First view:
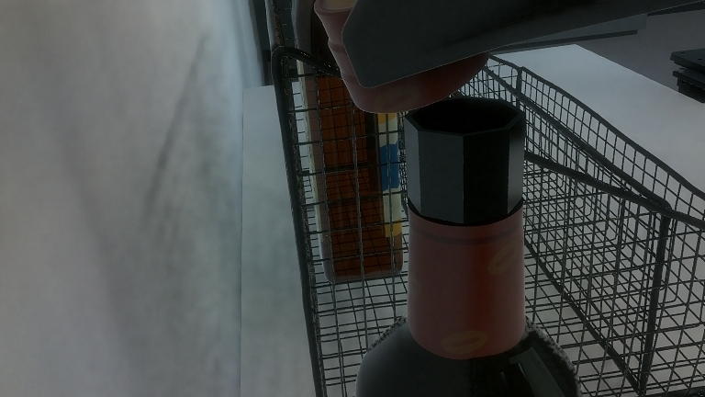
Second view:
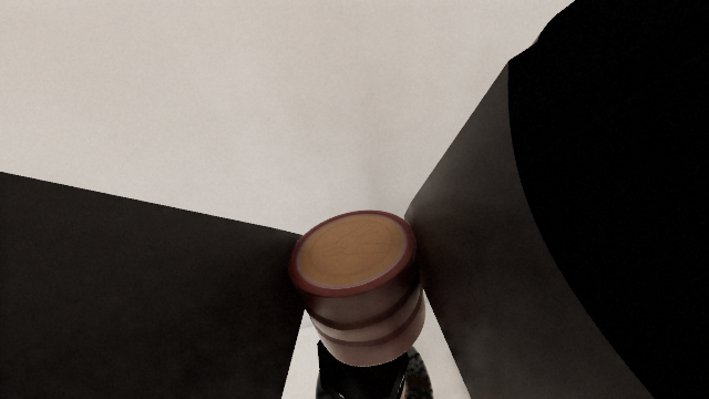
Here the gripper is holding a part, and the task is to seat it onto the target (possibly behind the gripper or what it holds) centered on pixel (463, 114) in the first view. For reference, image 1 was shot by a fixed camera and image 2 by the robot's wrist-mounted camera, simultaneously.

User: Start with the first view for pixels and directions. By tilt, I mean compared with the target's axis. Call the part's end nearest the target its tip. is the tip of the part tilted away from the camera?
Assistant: yes
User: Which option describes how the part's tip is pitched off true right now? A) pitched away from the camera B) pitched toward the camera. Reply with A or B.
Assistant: A
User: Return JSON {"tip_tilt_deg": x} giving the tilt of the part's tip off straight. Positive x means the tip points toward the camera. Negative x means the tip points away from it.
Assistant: {"tip_tilt_deg": -10.3}
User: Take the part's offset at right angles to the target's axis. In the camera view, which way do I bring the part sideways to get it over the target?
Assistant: To the right
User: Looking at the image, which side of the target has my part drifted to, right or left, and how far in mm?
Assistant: Left, 9.2 mm
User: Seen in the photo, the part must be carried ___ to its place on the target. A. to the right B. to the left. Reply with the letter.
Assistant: A
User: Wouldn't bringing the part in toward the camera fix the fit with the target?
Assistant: Yes
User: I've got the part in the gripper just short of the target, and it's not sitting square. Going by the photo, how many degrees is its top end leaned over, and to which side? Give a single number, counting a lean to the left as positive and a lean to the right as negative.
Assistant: 16.4°
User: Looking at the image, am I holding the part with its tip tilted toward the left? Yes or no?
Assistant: No
